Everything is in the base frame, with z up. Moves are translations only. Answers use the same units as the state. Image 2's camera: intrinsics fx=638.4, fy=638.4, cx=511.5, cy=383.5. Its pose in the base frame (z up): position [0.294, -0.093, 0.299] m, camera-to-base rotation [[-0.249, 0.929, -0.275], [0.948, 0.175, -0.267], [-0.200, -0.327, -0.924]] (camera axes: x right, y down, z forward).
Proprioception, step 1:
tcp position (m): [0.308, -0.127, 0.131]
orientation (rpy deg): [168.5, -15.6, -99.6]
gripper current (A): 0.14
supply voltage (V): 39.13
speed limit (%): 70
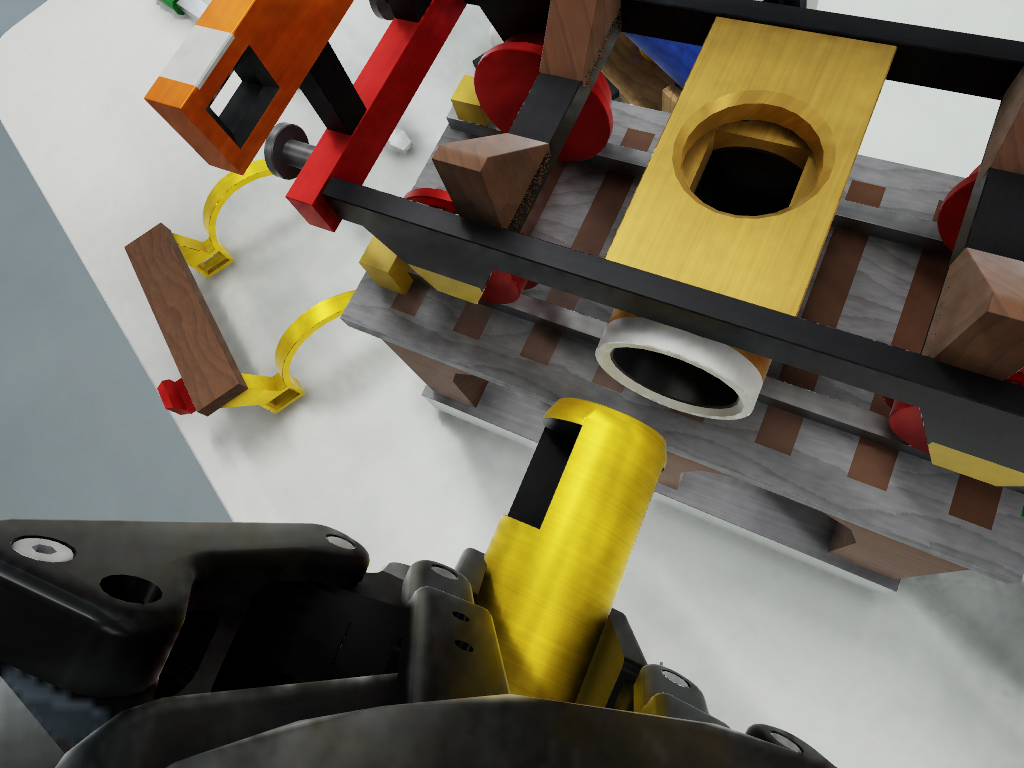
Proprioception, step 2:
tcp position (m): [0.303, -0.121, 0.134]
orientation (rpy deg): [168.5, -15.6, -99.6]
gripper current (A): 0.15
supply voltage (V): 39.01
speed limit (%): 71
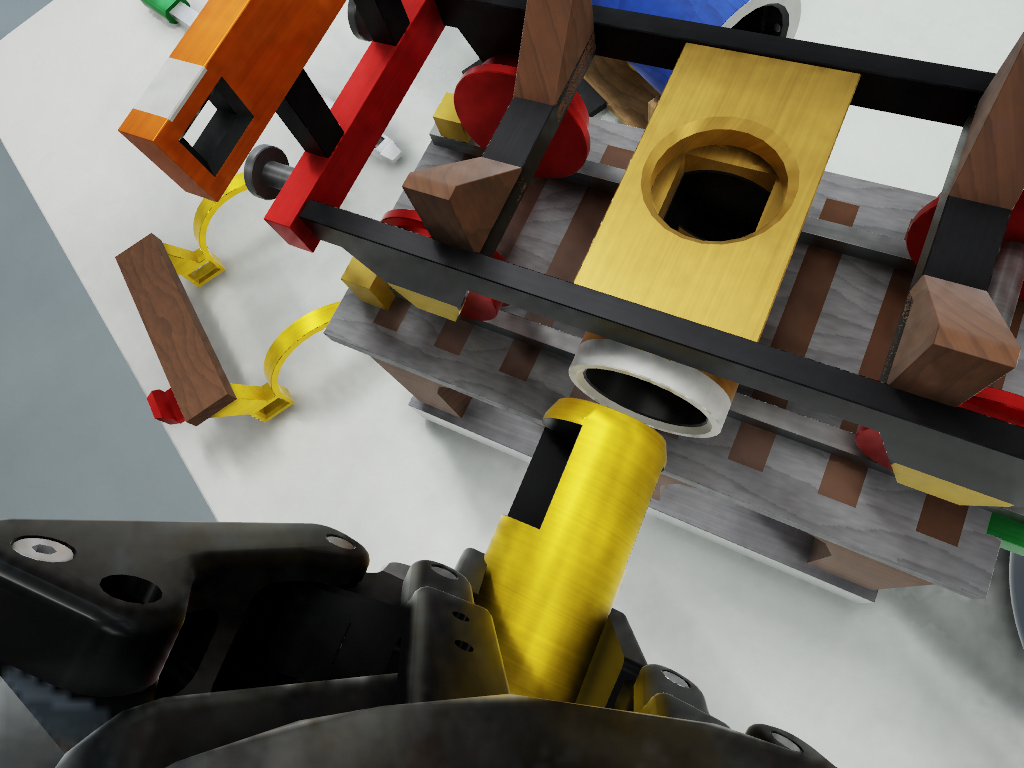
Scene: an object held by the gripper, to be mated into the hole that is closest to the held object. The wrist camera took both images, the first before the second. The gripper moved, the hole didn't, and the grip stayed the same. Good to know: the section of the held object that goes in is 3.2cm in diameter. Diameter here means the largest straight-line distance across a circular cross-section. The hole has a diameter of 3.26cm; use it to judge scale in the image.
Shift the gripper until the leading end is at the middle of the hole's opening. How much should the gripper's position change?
[-0.008, 0.006, -0.003]
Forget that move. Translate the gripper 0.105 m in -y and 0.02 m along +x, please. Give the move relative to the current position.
[0.020, -0.105, 0.000]
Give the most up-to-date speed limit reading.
71%
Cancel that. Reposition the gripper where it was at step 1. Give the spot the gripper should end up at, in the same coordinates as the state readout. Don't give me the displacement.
[0.308, -0.127, 0.131]
